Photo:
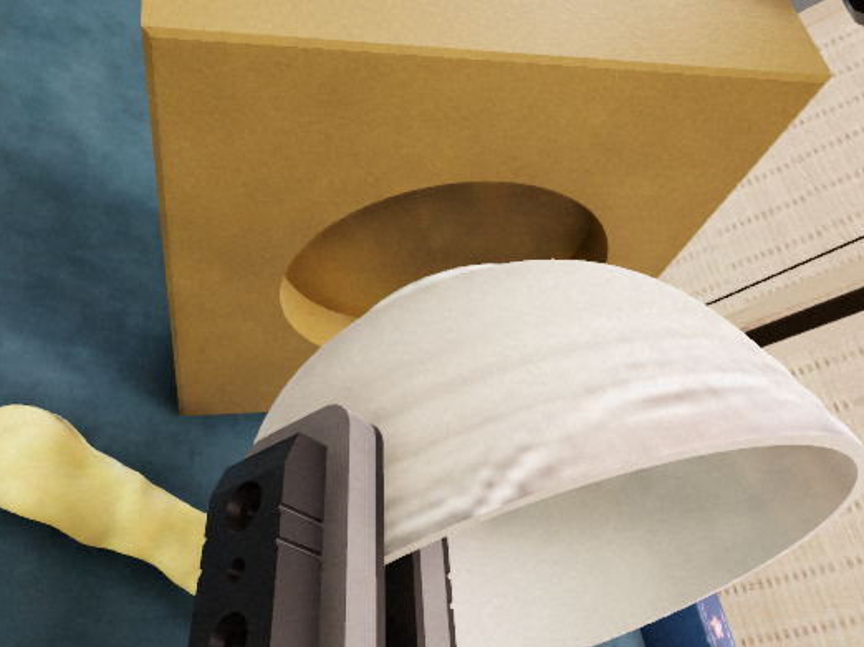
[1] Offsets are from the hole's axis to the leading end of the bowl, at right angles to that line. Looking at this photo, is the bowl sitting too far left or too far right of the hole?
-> It's sitting too far left.
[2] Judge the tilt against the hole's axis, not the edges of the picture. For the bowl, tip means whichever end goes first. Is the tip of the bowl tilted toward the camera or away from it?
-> away
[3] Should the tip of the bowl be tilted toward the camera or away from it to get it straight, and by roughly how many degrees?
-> Toward the camera, 5°
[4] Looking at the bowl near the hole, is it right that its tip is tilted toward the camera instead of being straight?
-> No
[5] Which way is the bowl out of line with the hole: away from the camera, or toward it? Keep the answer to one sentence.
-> It is out of line toward the camera.
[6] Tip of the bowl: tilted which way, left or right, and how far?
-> 8° to the left
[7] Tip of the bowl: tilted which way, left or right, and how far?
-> 8° to the left
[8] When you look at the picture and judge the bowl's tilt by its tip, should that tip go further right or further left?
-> The tip should go further right.
